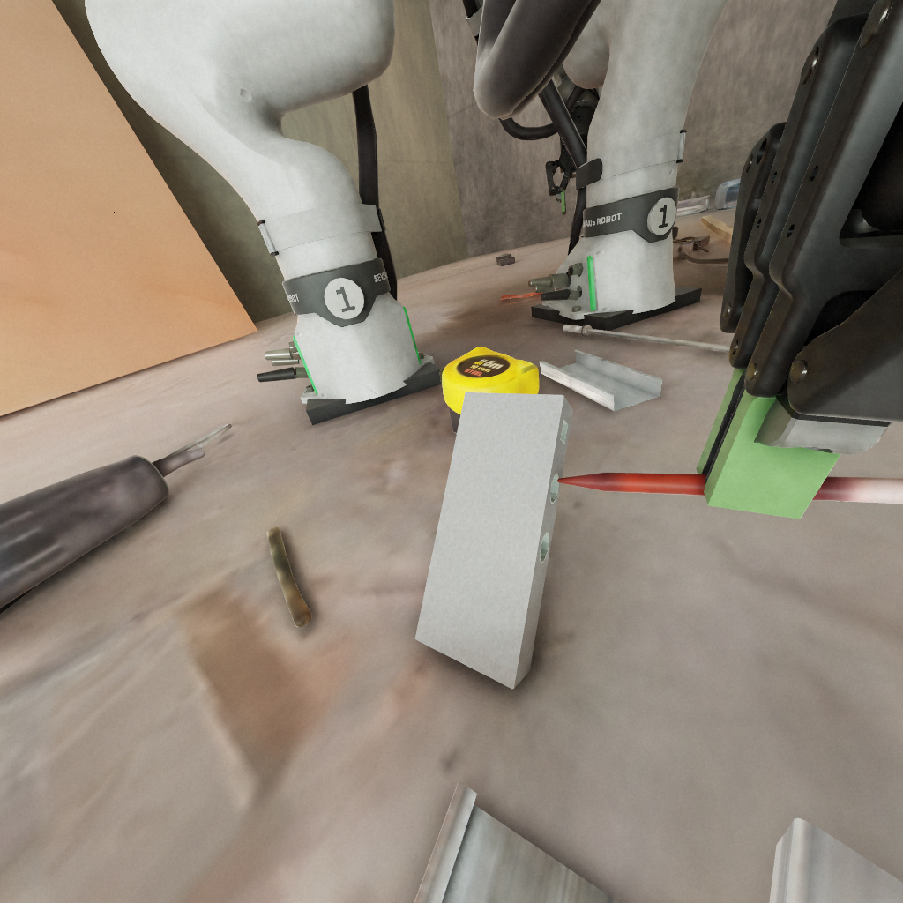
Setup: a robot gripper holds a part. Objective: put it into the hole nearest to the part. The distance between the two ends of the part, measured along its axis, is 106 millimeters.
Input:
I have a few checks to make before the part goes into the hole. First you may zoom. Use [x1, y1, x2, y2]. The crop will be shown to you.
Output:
[520, 430, 620, 530]
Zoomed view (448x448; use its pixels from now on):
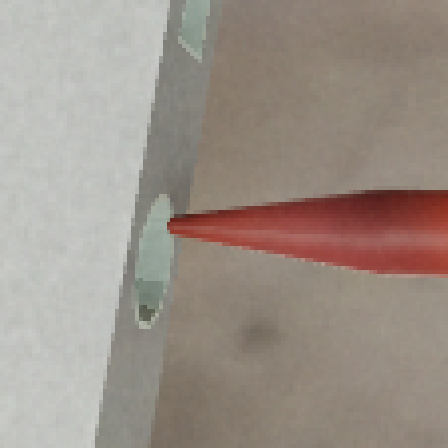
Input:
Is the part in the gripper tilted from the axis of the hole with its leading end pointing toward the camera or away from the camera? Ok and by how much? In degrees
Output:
toward, 5°
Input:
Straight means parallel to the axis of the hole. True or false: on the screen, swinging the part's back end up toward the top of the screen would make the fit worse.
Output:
True
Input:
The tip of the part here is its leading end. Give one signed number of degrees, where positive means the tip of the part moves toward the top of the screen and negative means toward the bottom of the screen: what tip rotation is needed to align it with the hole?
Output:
8
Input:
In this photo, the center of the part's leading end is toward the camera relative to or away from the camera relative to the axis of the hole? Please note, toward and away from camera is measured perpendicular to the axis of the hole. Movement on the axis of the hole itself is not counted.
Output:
toward
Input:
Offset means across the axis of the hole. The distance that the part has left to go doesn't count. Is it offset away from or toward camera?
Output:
Toward
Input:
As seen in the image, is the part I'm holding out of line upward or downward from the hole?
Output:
upward
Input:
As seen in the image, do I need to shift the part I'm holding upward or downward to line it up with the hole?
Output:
downward
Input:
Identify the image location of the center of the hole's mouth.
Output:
[154, 262]
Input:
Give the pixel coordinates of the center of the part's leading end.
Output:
[165, 225]
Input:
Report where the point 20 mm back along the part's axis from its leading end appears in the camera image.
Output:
[416, 233]
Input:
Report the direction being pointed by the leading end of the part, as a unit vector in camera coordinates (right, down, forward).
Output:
[-0.90, 0.01, 0.44]
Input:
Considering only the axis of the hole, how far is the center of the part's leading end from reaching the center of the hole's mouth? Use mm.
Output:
1.2 mm
